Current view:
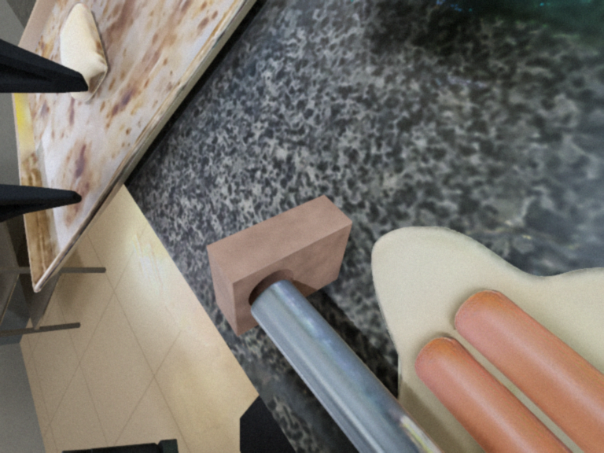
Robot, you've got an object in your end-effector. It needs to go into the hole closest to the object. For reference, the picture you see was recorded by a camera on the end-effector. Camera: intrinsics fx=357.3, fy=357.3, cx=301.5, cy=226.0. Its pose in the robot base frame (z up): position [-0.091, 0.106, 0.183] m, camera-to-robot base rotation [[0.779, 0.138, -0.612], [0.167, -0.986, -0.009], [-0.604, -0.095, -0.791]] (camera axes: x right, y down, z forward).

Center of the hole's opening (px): (271, 288)
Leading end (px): (270, 297)
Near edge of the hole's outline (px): (264, 278)
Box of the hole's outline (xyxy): [248, 269, 293, 307]
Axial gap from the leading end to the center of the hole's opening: 3.2 mm
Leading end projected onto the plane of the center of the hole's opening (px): (267, 292)
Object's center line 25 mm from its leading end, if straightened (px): (301, 339)

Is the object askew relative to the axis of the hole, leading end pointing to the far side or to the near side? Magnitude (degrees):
4° to the near side

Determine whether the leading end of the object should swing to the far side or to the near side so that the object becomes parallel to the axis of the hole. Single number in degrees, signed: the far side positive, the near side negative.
4

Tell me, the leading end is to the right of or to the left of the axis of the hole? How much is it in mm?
2.7 mm left

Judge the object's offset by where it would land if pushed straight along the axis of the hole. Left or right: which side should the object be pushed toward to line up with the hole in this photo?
right

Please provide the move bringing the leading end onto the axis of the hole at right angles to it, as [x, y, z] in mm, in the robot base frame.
[1.2, 1.9, -1.6]

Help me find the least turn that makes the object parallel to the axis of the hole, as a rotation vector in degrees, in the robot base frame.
[-3, -5, -1]

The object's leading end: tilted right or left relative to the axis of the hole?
Left

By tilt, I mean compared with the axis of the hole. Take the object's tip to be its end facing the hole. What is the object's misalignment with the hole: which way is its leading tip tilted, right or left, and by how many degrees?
Left, 3 degrees
